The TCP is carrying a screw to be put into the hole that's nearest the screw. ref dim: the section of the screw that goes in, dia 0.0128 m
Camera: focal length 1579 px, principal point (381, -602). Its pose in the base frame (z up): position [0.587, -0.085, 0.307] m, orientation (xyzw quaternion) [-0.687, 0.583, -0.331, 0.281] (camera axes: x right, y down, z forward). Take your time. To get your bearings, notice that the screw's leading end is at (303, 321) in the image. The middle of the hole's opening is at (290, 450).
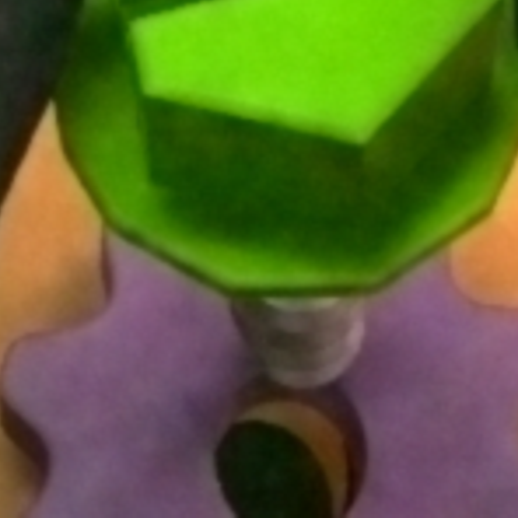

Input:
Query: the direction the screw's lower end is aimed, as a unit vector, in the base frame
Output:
[0.01, -0.09, -1.00]
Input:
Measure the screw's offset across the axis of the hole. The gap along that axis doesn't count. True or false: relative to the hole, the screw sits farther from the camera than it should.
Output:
True
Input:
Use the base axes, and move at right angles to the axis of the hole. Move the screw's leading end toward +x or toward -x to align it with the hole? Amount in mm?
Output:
-x, 8.3 mm
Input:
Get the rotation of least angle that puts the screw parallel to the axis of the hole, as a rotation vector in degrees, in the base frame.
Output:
[5, 0, 0]
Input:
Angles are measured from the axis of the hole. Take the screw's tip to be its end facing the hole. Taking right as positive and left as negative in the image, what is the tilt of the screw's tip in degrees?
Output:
5°
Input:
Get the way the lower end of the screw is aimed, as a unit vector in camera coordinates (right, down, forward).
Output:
[-0.04, 0.78, 0.63]
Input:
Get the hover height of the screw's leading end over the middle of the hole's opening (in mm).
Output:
5.7 mm
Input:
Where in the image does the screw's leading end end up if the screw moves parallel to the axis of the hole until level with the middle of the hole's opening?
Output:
(297, 346)
